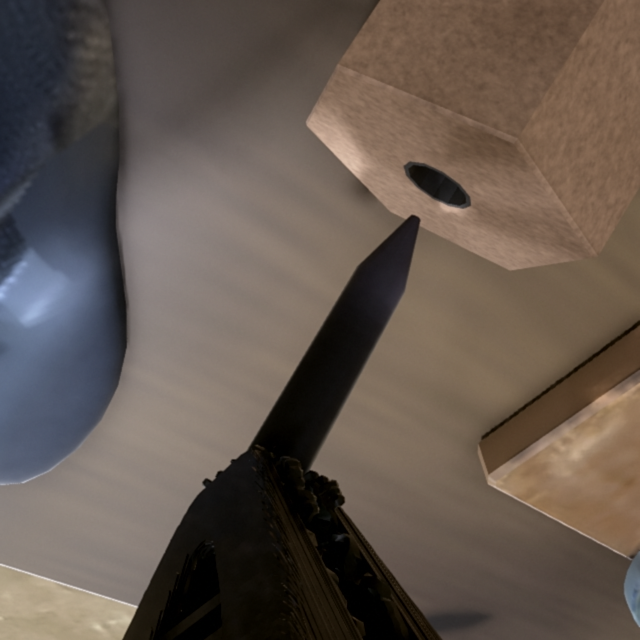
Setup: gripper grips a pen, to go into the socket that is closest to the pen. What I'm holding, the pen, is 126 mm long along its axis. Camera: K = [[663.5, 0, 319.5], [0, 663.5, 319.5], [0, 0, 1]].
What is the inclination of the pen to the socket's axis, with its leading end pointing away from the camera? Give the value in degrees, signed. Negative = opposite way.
8
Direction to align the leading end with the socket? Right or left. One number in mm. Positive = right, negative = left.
0.1
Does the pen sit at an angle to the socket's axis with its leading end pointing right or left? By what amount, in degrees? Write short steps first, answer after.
Leading end at (415,217)
30 mm back along its center line: (329,369)
If it were straight, that would be at (320,366)
The difference has a component of 8.6 px right
At about 6.15 px/mm, that's 8.6 / 6.15 = 1.4 mm
Its tail end leans asin(1.4 / 30) = 3° that way, so its leading end points left
So: 3 degrees left
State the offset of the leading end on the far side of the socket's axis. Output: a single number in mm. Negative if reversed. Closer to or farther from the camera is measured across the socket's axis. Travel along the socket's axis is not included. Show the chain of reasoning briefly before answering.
Leading end at (415,217), socket at (437,185)
Gap along the axis ≈ 5.8 mm
Pushed straight in, it lands at (433,189)
Its miss has a component of 5.4 px away from the camera
Scale that way ≈ 2.1 px/mm
Offset = 5.4 / 2.1 = 2.6 mm
So: 2.6
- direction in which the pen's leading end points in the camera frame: [0.49, -0.84, 0.23]
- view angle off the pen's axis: 65 degrees
